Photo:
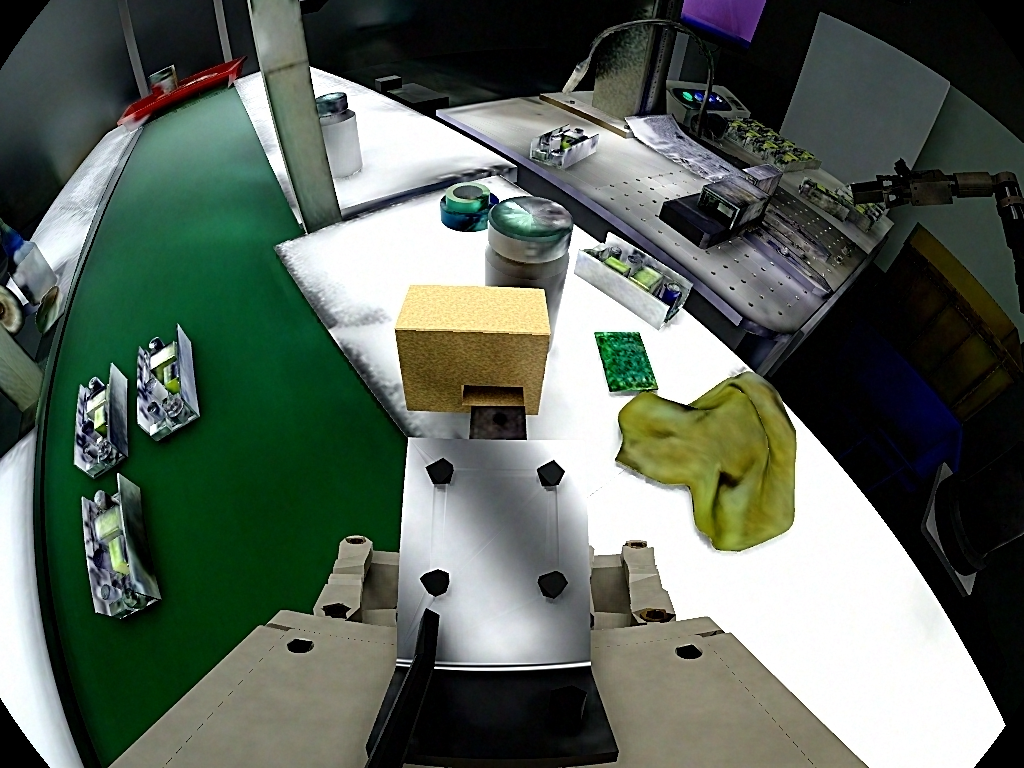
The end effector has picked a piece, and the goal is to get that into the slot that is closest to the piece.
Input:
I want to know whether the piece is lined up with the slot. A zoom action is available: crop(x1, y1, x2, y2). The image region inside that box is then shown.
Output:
crop(430, 350, 560, 480)
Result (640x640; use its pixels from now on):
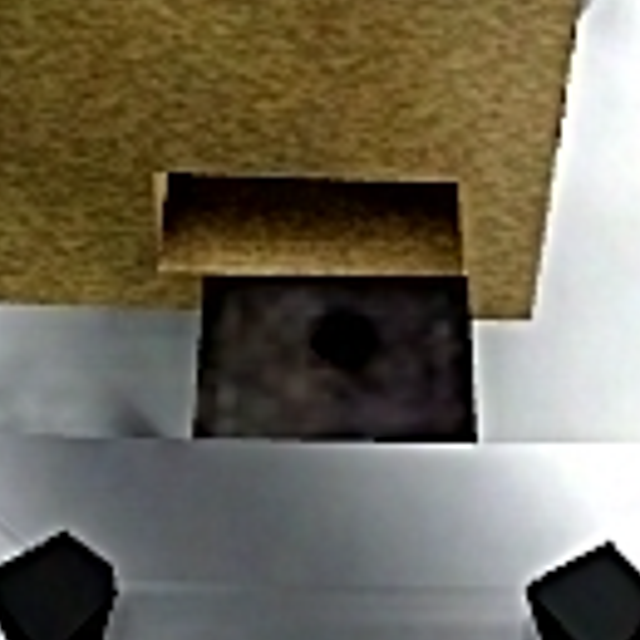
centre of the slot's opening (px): (312, 228)
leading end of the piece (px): (336, 305)
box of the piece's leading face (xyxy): [204, 273, 468, 337]
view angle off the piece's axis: 47.0 degrees
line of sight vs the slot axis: 45.1 degrees
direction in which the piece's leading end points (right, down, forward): [-0.02, -0.68, 0.73]
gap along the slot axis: 4.3 mm
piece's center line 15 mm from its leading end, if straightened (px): (334, 405)
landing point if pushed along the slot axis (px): (336, 278)
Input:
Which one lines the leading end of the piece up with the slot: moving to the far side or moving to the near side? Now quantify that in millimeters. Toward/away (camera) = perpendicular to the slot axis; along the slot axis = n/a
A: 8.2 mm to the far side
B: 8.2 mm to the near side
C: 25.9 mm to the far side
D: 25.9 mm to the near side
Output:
B
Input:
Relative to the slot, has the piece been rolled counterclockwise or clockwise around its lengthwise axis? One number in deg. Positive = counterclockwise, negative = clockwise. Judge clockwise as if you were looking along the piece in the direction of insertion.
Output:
1.7
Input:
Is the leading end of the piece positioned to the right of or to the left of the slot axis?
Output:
right
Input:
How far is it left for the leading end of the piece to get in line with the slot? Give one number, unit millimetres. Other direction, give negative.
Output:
2.9
